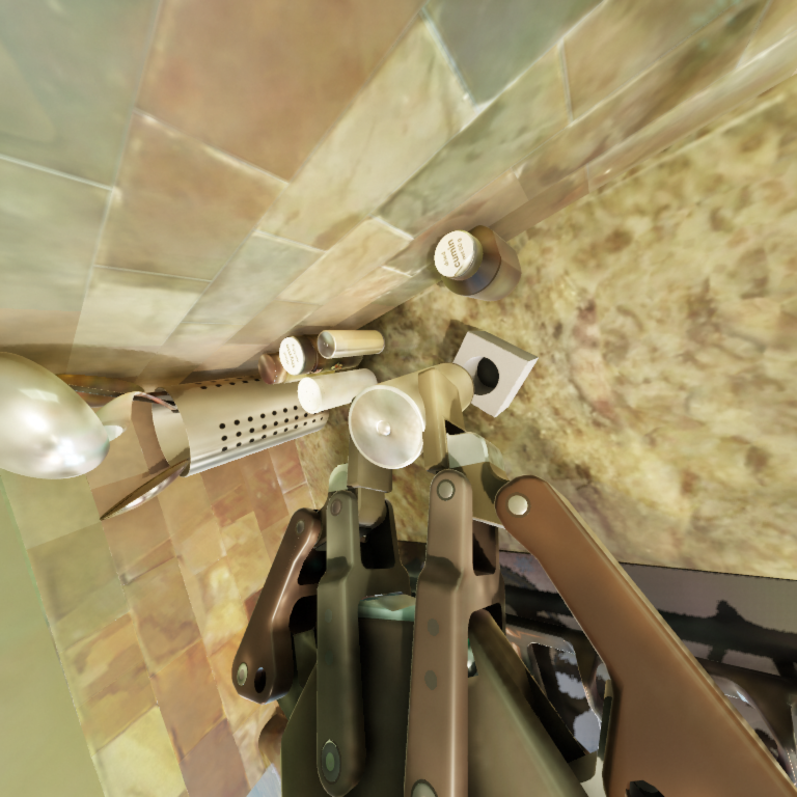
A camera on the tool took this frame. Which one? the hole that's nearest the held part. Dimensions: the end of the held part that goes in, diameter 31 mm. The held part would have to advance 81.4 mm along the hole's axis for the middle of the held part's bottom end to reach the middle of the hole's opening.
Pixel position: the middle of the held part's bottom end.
(448, 388)
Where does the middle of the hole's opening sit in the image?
(479, 376)
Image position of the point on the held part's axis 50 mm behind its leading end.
(415, 407)
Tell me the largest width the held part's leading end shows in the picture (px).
53 px
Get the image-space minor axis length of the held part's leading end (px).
50 px
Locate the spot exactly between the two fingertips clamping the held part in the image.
(401, 389)
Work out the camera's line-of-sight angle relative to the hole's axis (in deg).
21°
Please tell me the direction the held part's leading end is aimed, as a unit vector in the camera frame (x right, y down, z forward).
[0.44, -0.20, 0.88]
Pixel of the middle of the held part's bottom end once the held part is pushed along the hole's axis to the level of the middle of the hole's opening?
(491, 372)
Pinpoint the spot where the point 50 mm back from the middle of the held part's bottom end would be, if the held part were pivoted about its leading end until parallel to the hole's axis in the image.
(400, 406)
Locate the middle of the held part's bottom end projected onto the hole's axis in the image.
(433, 393)
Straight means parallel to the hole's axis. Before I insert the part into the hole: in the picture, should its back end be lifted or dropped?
Lifted
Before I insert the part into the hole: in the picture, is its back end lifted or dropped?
Dropped
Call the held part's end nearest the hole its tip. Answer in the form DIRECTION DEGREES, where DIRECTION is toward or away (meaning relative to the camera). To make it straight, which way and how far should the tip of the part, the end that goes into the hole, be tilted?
toward 8
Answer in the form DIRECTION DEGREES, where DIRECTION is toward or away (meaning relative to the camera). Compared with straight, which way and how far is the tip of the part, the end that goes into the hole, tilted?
away 8
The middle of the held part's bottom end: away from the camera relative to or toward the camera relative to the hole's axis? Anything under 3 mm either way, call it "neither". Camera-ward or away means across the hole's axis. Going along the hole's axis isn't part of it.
toward
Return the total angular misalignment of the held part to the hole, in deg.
9°
